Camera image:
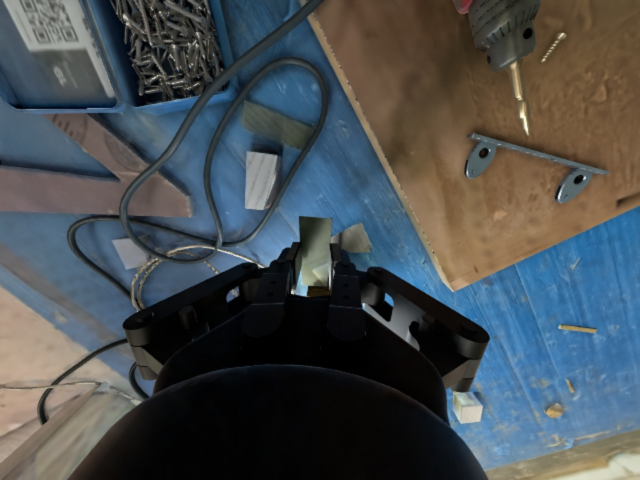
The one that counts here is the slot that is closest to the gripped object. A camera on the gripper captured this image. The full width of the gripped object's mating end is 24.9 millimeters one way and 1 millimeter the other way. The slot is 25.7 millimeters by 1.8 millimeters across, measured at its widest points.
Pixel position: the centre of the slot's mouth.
(326, 290)
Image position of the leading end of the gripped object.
(314, 286)
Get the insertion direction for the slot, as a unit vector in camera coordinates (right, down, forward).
[-0.02, 0.94, 0.33]
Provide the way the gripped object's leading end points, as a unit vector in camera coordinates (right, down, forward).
[-0.03, 0.85, 0.52]
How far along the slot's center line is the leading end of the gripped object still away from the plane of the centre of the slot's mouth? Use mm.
2.3 mm
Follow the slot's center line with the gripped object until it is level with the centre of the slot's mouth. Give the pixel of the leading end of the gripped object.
(314, 288)
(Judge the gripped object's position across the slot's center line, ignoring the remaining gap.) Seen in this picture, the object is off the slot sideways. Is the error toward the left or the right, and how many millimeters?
Toward the left, 11.4 mm
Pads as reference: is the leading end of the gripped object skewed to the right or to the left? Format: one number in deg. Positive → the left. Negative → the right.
0
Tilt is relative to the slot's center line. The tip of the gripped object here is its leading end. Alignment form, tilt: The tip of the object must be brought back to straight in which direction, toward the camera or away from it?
The tip must be brought back 12° toward the camera.
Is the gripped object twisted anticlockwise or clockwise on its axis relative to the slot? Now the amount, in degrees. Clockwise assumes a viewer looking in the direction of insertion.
1° clockwise
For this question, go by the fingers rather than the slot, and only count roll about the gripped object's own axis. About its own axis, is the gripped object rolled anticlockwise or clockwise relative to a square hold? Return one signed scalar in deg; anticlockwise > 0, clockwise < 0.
-2
